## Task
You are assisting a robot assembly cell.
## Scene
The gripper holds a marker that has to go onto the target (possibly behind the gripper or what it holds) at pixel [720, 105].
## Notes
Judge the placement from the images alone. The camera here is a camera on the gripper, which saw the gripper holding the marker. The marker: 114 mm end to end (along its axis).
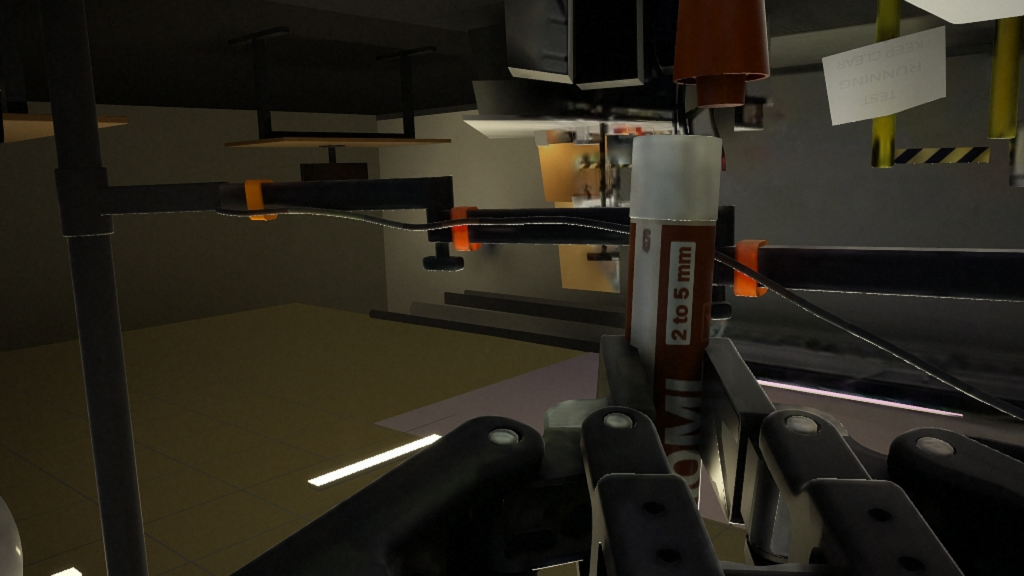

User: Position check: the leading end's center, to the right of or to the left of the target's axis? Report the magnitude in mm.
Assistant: Left, 8.5 mm

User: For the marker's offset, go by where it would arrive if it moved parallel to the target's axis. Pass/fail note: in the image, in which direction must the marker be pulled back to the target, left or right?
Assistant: Right

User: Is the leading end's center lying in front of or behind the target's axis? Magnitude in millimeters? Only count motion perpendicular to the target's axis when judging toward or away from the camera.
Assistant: Unclear from this view: somewhere between 7.0 mm in front and 4.0 mm behind. A closer look or another angle would help.

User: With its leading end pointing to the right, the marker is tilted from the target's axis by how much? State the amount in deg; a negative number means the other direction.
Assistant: 3.3

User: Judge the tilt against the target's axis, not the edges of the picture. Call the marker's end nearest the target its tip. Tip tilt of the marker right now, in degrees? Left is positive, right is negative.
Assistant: -3.3°
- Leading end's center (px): (677, 137)
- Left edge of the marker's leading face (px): (633, 137)
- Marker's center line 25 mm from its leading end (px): (670, 260)
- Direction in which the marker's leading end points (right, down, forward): [0.03, -0.99, -0.12]
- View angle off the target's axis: 85.9 degrees
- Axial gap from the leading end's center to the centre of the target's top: 5.9 mm
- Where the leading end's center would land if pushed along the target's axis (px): (677, 108)
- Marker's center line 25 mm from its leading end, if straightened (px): (677, 259)
